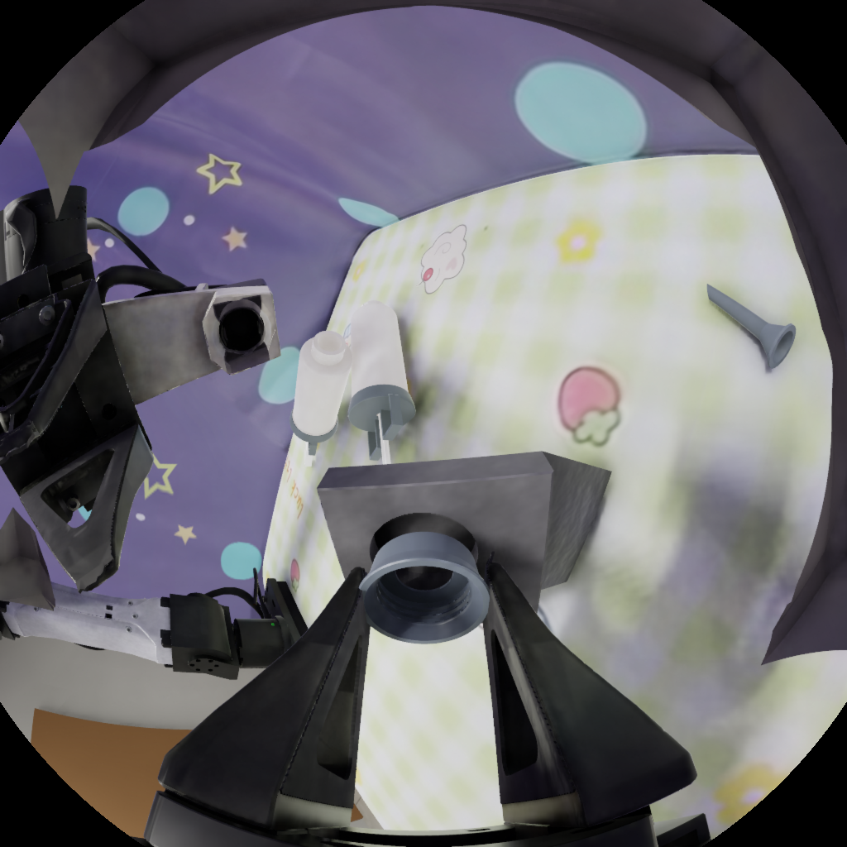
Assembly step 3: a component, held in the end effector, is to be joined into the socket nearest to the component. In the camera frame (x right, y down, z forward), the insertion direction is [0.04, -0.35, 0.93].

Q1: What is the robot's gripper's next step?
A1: It's lined up and straight, so push it straight in.
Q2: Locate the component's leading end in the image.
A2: (424, 570)
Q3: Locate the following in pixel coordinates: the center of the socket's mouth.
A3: (423, 556)
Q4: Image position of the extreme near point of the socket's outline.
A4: (426, 512)
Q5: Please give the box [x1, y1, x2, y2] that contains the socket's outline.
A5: [369, 512, 478, 591]
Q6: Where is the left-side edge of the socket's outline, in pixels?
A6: (369, 552)
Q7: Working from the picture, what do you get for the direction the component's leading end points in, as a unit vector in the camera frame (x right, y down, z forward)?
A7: [0.02, -0.33, 0.94]
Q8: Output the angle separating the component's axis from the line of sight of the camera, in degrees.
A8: 43
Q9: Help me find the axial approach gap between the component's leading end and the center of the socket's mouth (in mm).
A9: 6.3
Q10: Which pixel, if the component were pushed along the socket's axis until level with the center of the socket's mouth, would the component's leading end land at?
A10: (425, 556)
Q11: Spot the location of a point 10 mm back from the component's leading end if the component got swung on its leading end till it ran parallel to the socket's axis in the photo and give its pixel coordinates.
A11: (422, 594)
